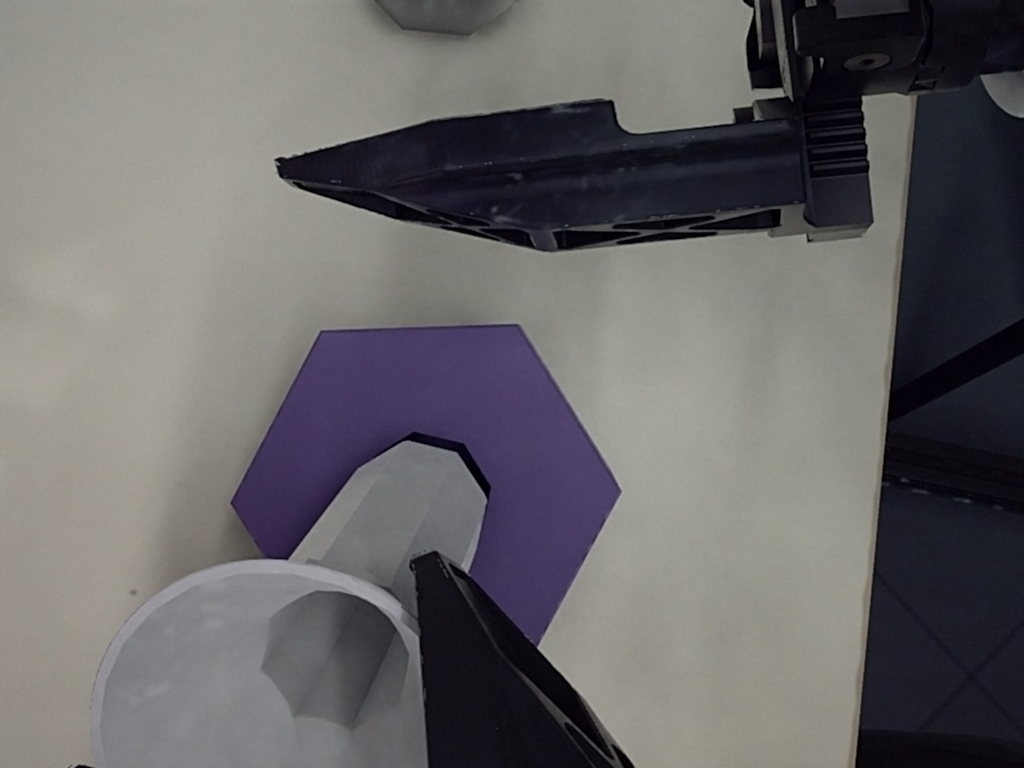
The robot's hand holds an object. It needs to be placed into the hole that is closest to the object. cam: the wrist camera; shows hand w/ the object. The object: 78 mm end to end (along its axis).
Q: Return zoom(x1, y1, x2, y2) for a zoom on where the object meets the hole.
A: zoom(240, 328, 680, 768)
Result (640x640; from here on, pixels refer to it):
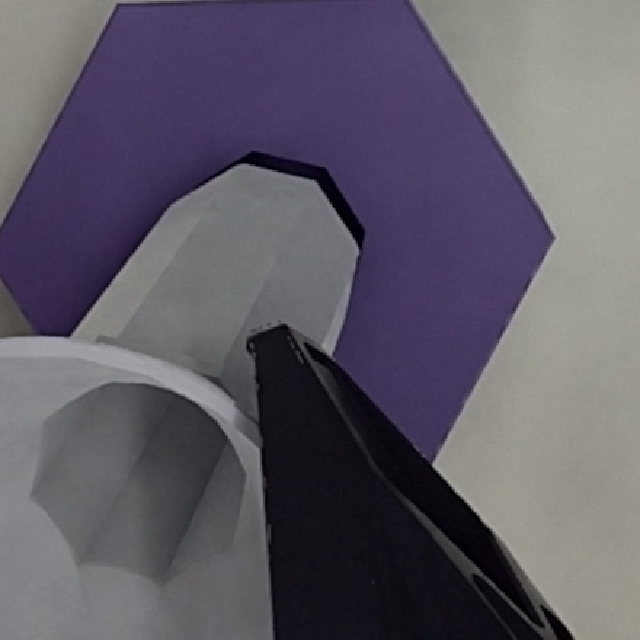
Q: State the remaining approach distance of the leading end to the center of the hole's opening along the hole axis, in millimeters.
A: Unclear when looking along the axis: about 0 to 22 mm. A side view would settle it.
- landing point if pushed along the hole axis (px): (278, 232)
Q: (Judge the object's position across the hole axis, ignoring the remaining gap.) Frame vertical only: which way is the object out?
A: Toward the top
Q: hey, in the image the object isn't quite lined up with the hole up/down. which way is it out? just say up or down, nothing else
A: up
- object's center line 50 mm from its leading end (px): (159, 443)
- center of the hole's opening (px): (268, 246)
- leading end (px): (264, 252)
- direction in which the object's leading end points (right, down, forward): [0.11, -0.24, 0.96]
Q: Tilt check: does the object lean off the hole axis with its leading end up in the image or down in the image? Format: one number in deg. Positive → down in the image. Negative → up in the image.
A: -11.5
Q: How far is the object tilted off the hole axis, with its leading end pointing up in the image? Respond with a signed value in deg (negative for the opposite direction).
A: 11.5
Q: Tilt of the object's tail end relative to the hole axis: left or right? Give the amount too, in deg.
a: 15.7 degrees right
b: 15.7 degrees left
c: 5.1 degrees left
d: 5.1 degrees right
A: c
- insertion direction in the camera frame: [0.02, -0.05, 1.00]
